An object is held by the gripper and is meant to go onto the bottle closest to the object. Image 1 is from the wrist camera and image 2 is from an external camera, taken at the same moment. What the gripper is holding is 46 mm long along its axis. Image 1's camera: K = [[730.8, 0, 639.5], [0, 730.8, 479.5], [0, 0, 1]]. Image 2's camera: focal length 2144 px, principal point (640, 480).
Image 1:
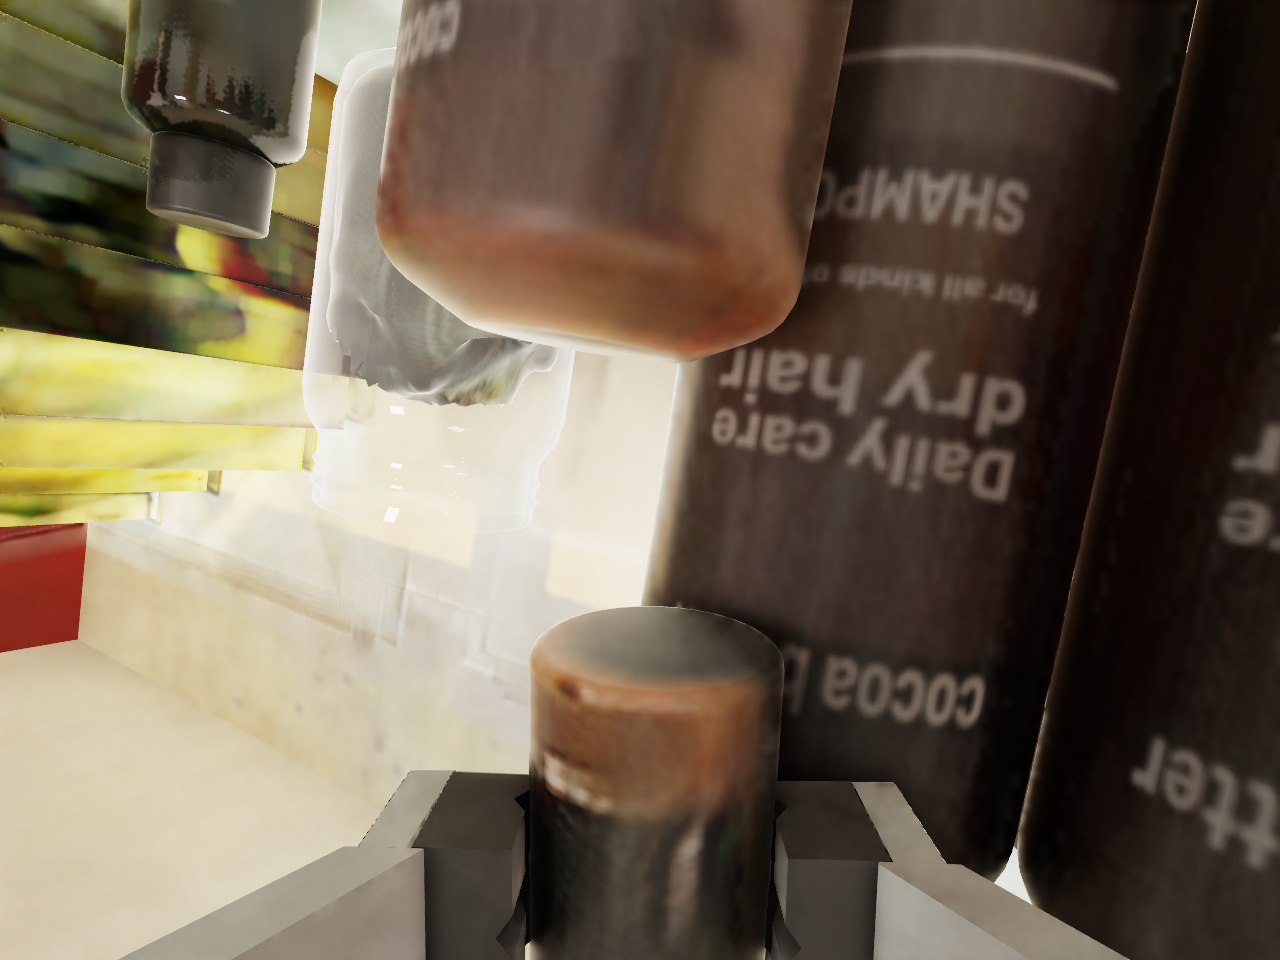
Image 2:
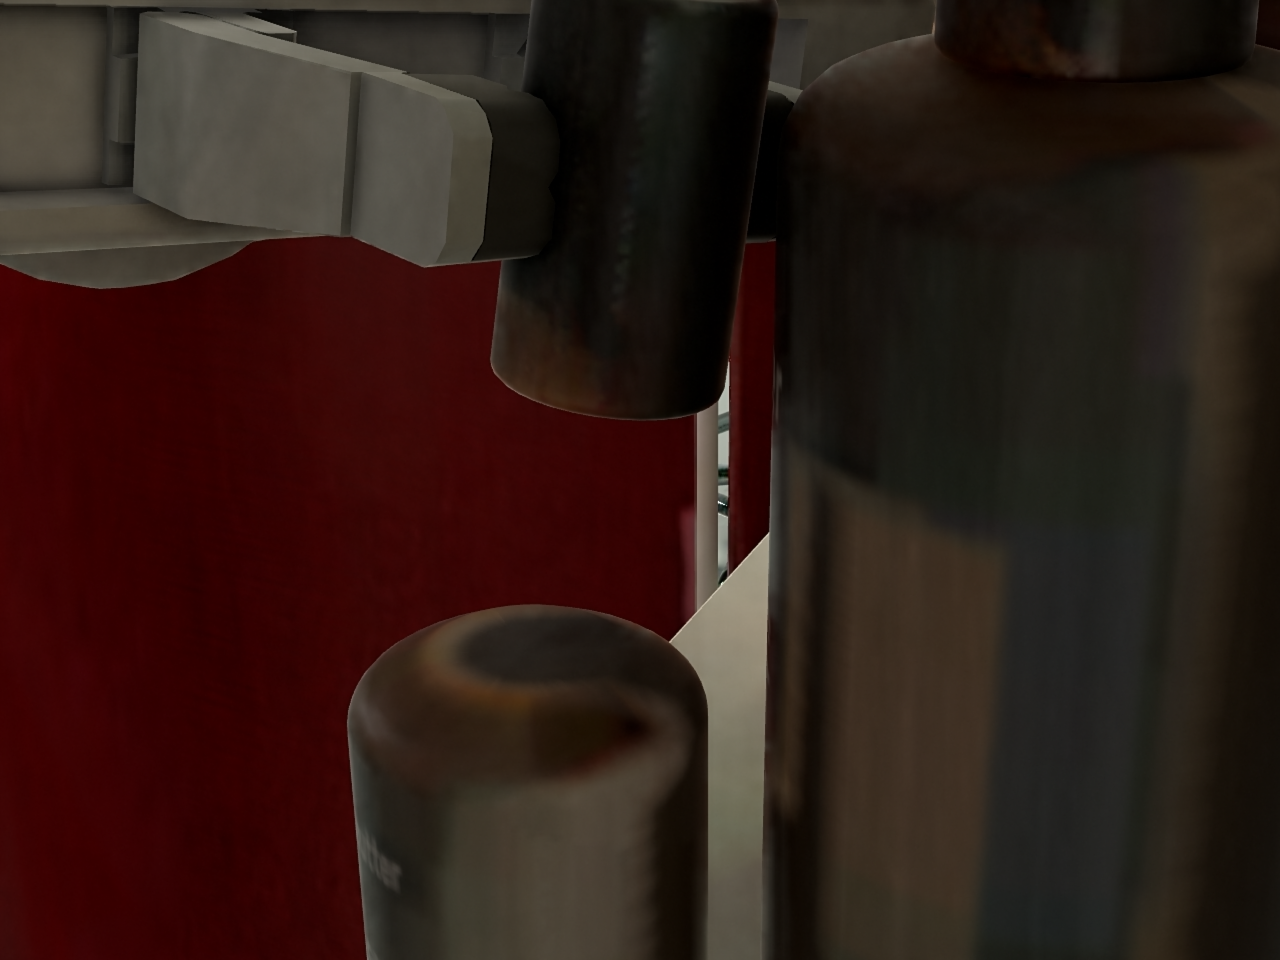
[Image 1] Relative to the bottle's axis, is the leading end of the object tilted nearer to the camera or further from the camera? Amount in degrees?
3° nearer

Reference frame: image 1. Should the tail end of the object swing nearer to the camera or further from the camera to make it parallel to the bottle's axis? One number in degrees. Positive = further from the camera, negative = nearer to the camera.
-3

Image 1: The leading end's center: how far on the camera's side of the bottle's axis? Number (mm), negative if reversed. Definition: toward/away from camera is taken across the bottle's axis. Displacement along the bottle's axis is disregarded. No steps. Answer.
1

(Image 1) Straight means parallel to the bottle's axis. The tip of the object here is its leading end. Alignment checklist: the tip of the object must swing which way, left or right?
right

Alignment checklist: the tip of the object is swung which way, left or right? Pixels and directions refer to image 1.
left
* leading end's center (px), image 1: (656, 642)
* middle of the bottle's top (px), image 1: (581, 344)
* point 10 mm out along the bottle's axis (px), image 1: (567, 439)
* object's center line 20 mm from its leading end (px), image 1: (651, 812)
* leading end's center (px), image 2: (606, 382)
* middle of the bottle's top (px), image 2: (527, 648)
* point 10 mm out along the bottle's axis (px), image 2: (524, 571)
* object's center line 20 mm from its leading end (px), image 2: (628, 215)
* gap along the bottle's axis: 30 mm
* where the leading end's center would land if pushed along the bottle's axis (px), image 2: (609, 615)
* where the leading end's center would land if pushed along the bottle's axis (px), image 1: (702, 363)

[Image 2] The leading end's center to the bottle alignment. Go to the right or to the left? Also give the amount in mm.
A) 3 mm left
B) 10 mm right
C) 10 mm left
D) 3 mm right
C

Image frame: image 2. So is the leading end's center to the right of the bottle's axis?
yes

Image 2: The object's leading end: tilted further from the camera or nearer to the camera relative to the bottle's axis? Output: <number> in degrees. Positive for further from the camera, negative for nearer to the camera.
-1

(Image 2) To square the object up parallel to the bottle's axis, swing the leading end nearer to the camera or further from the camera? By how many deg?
1° further
